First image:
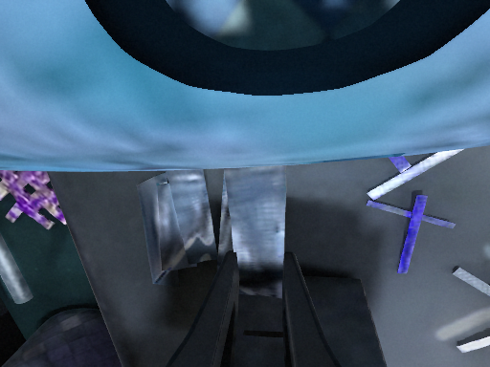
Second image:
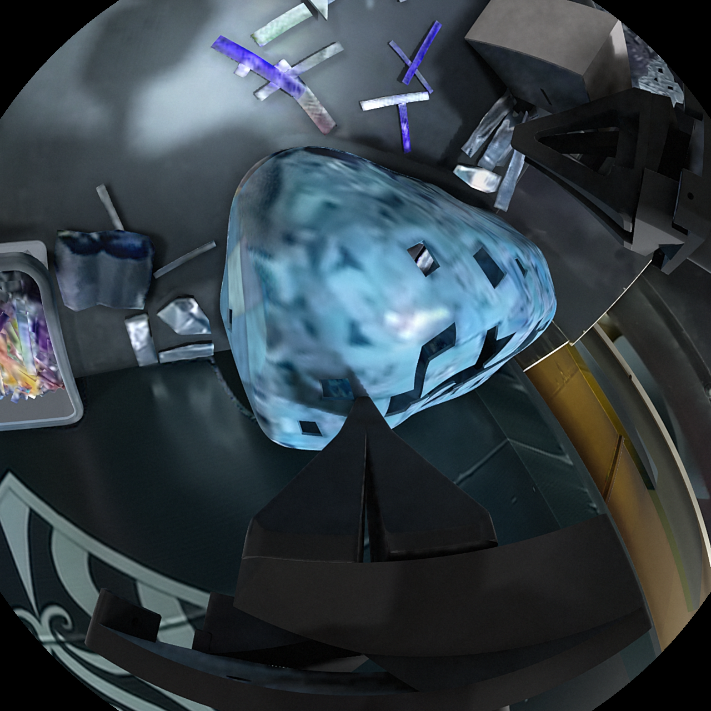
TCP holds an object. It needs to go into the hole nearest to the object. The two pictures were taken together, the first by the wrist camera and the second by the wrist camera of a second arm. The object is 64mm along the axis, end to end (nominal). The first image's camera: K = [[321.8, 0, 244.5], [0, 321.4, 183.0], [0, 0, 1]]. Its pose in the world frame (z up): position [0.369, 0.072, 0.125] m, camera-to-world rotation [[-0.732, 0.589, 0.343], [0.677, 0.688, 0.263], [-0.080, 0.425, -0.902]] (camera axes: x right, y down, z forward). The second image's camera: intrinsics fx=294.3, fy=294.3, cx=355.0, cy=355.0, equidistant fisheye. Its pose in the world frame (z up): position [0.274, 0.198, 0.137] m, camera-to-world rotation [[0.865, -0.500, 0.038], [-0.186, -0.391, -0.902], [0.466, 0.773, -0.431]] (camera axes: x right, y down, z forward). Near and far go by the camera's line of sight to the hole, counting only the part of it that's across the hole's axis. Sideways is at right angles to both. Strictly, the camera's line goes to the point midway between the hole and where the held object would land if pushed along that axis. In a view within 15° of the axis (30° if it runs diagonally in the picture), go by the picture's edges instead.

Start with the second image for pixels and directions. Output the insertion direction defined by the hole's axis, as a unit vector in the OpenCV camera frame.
[0.42, -0.62, -0.66]
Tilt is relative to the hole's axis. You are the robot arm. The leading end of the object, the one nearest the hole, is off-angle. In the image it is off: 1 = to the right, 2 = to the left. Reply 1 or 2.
2
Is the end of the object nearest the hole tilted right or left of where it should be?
left
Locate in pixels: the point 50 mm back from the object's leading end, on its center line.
(507, 189)
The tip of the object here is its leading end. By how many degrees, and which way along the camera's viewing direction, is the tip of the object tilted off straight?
9° away from the camera
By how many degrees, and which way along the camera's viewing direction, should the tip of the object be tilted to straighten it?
9° toward the camera
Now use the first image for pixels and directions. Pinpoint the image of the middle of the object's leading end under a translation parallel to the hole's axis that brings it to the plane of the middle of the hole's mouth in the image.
(261, 330)
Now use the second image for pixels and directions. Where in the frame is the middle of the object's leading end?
(531, 118)
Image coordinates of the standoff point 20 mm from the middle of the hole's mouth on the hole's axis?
(530, 120)
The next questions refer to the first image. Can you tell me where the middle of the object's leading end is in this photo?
(260, 296)
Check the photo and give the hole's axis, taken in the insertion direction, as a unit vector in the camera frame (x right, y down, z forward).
[0.04, 0.91, 0.42]
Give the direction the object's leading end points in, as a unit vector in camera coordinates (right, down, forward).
[0.06, 0.75, 0.66]
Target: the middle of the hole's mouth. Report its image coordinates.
(265, 333)
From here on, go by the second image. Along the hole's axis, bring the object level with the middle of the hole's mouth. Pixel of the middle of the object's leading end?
(544, 97)
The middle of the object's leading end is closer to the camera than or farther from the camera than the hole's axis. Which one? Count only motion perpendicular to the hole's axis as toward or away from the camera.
farther
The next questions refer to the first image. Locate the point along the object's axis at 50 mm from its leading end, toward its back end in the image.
(256, 200)
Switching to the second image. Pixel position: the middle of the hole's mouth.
(546, 97)
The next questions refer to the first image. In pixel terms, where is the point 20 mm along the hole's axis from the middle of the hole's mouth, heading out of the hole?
(265, 295)
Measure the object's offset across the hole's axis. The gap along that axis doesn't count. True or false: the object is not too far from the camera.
False
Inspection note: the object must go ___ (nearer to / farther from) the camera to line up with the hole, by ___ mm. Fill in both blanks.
Nearer to, 1.8 mm
